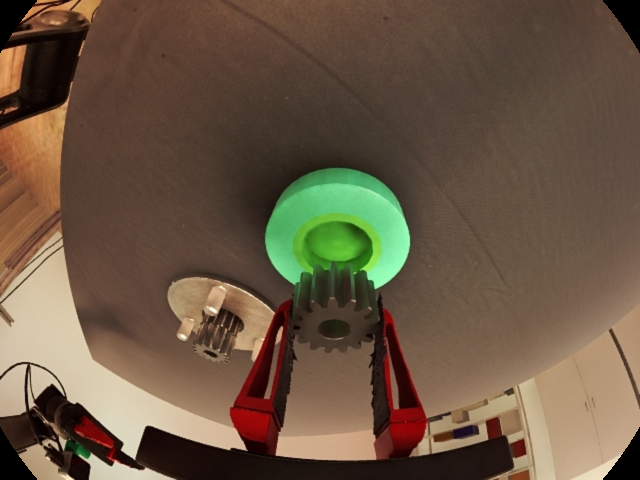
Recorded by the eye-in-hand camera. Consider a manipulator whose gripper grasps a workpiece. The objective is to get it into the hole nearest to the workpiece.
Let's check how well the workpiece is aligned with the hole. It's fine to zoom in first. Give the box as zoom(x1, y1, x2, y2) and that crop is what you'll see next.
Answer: zoom(270, 190, 450, 370)
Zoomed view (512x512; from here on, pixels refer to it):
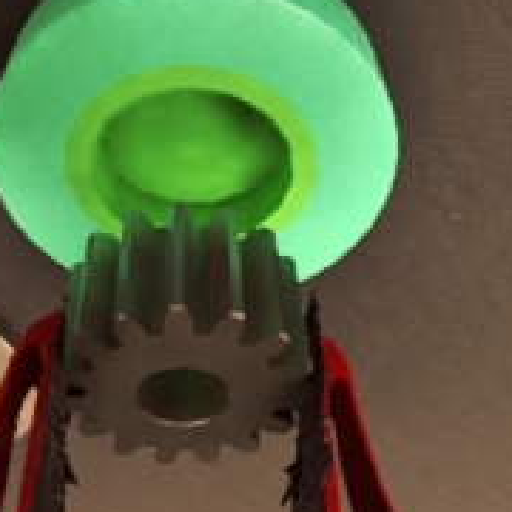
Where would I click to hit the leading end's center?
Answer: (184, 289)
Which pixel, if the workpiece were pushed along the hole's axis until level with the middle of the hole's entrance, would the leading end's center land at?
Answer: (190, 166)
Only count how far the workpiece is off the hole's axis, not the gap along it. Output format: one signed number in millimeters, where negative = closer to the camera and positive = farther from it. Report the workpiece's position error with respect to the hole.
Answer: -2.0
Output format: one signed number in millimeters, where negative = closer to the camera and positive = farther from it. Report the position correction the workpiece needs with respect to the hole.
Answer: 2.0
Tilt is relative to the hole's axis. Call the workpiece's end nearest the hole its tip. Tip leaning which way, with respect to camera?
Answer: Away from the camera.
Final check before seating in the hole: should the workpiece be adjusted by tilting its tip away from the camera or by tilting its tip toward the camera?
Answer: It should be adjusted by tilting its tip 5.5° toward the camera.
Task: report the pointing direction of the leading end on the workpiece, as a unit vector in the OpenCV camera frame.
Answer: [0.05, -0.54, 0.84]
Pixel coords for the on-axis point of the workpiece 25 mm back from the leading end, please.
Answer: (183, 396)
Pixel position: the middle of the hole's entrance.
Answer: (190, 173)
